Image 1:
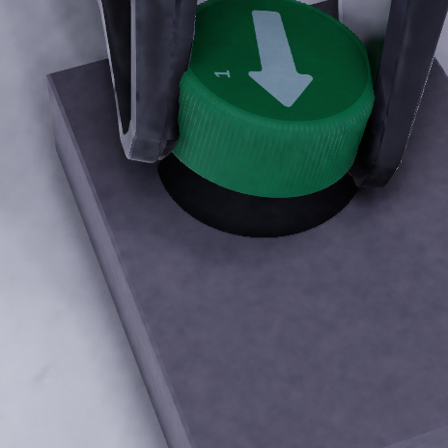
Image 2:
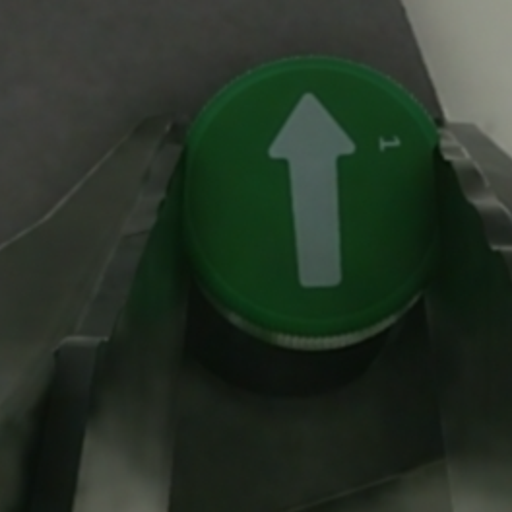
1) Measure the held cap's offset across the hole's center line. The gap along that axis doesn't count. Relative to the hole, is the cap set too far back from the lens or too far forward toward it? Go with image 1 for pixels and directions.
Too far forward toward the lens, 2.8 mm.
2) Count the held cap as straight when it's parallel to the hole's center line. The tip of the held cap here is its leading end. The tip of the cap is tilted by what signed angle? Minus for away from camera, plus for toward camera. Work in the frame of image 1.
+8°
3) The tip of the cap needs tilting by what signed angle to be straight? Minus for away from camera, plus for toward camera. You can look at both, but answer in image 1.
-8°
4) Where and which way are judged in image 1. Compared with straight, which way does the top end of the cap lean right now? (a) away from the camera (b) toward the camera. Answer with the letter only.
a
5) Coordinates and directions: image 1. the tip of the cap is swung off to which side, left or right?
left
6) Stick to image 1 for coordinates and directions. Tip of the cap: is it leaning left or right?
Left.
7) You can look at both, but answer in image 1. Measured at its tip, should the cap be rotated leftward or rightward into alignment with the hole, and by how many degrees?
Rightward, 10°
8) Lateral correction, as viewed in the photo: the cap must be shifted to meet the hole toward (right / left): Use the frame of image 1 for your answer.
Right
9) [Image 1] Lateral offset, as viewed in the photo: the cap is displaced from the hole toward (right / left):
Left
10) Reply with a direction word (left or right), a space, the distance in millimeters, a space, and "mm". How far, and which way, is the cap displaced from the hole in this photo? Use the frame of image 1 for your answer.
left 0.7 mm
